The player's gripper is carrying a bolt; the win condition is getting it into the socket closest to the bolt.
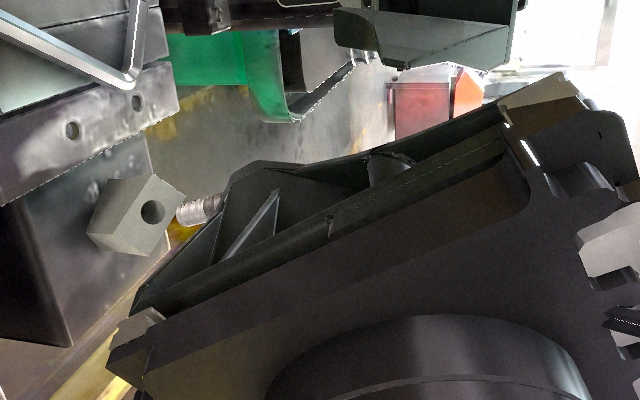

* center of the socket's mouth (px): [153, 212]
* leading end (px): [184, 215]
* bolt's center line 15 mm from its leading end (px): [208, 209]
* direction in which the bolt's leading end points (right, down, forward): [-0.79, 0.19, 0.58]
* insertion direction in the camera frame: [-0.62, 0.03, 0.79]
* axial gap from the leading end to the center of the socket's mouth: 21 mm
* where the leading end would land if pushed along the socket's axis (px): [164, 216]

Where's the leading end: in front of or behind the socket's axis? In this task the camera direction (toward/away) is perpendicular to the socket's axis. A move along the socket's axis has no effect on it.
behind

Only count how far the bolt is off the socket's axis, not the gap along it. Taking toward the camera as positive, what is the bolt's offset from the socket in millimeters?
-5 mm

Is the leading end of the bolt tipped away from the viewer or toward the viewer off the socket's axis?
toward

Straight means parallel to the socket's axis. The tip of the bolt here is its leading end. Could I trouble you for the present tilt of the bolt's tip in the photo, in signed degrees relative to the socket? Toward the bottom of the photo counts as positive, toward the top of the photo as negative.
+9°

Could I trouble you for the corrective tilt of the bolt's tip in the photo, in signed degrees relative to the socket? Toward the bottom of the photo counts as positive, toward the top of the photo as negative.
-9°
